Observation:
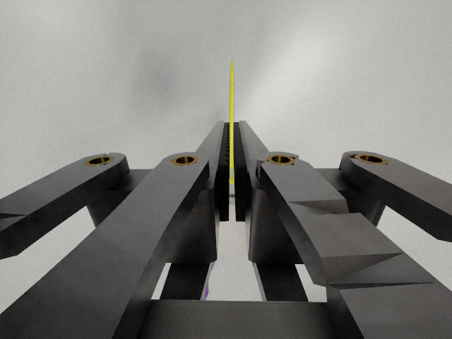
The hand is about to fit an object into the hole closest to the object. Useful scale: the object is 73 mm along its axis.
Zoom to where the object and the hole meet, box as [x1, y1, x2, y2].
[180, 120, 280, 220]
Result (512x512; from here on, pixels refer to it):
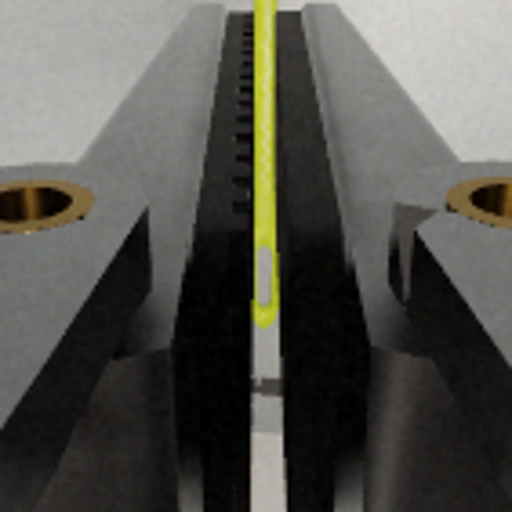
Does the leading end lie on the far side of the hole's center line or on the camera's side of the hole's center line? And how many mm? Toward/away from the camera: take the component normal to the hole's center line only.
3.8 mm to the far side
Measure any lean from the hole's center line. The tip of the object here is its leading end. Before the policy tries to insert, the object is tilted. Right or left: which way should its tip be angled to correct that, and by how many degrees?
Left, 6 degrees
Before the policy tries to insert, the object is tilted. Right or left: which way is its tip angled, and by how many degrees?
Right, 6 degrees
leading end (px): (263, 326)
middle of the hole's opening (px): (272, 386)
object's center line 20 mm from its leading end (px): (264, 185)
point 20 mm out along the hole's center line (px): (290, 249)
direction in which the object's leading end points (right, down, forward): [0.01, 0.91, 0.42]
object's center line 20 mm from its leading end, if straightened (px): (280, 186)
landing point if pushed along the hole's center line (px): (258, 369)
